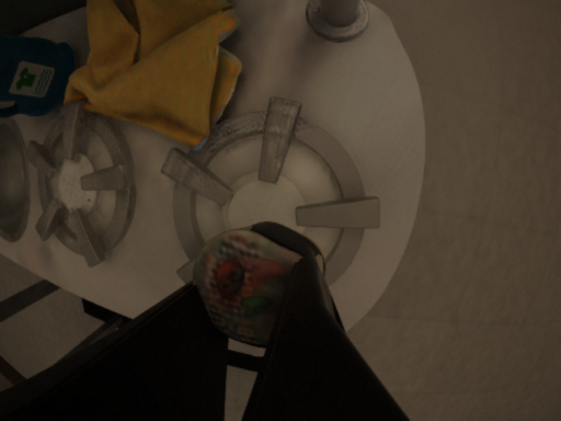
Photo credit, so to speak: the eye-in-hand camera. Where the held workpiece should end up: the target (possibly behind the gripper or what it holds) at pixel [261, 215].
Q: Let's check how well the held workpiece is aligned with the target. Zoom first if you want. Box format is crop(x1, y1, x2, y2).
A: crop(170, 90, 430, 350)
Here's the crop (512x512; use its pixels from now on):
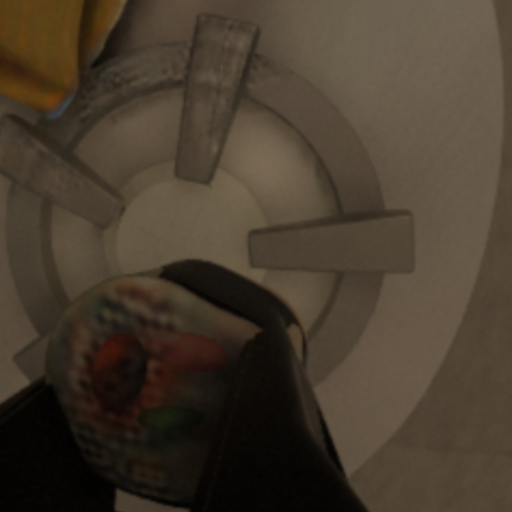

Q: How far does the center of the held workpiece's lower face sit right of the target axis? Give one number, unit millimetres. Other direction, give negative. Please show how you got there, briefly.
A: Leading end at [210, 356], target at [180, 248]
Gap along the axis ≈ 84.1 mm
Pushed straight on, it lands at [255, 248]
Its miss has a component of 74.6 px right
Scale that way ≈ 3.2 px/mm
Offset = 74.6 / 3.2 = 23.3 mm
Final answer: 23.3

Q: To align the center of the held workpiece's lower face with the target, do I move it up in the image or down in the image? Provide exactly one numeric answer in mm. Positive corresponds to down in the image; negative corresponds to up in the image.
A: 0.8

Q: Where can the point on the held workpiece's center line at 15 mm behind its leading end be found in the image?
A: [191, 397]

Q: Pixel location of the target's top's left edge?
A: [115, 246]

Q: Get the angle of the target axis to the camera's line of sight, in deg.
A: 17

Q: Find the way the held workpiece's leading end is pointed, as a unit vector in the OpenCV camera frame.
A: [0.16, -0.19, 0.97]
